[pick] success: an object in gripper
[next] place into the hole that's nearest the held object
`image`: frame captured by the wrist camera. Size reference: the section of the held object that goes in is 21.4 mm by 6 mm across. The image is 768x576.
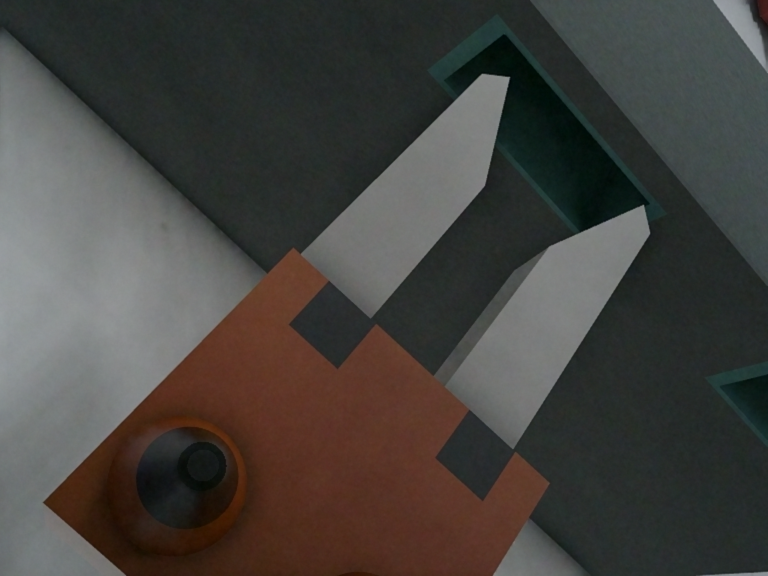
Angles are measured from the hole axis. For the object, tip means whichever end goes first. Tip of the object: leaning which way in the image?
Right
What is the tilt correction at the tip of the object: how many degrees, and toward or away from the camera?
8° away from the camera
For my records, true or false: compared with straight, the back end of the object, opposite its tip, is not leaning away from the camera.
False
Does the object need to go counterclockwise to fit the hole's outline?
No
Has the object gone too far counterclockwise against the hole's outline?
Yes
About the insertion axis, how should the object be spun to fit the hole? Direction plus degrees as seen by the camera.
CW 11°
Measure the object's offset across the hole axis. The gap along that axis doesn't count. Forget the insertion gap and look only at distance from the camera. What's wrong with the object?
Too close to the camera.
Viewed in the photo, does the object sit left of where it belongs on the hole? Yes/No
No
